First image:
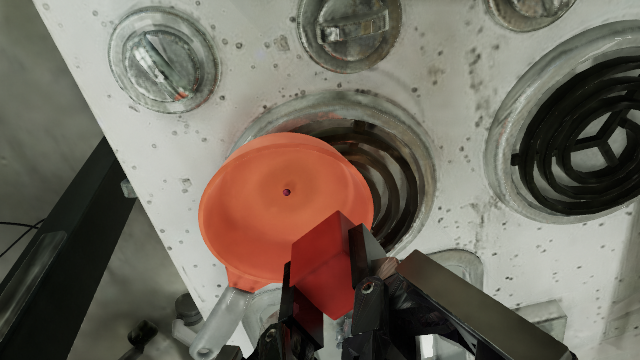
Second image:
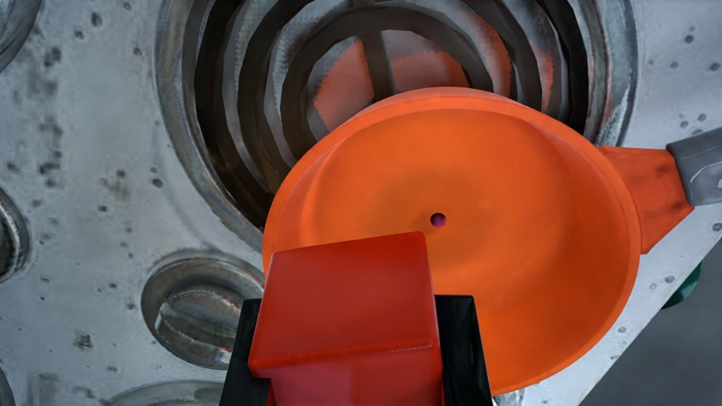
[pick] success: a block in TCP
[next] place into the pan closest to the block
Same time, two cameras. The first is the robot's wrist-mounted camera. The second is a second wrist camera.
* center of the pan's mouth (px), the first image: (287, 220)
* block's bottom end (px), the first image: (334, 244)
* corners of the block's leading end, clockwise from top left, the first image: (290, 243), (338, 208), (378, 244), (331, 276)
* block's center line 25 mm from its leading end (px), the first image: (337, 282)
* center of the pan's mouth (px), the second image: (446, 272)
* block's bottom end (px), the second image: (360, 294)
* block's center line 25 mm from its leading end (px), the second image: (358, 394)
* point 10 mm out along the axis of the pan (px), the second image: (447, 298)
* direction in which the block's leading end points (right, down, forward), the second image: [0.02, -0.55, 0.83]
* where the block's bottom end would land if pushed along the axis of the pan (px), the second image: (368, 234)
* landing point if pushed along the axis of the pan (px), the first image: (328, 215)
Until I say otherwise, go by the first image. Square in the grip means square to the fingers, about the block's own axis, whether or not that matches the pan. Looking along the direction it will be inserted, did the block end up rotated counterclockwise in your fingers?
Yes
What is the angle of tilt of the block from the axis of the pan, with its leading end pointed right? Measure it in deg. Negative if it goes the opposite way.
5
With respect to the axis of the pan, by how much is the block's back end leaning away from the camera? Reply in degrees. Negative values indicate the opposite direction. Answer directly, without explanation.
-1
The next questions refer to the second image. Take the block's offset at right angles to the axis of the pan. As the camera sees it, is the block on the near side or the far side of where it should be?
the near side
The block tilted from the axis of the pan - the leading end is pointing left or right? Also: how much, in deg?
left, 4 deg
